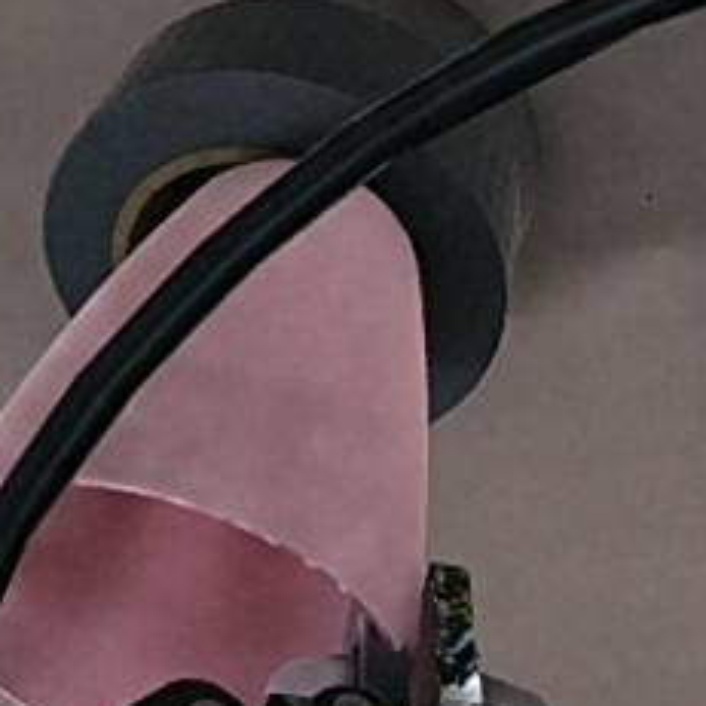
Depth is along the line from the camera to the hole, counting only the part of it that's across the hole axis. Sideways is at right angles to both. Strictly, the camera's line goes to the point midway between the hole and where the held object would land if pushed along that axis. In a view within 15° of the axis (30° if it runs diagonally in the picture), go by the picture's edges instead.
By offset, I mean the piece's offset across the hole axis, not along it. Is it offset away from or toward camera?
Toward
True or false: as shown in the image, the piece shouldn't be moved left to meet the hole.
False
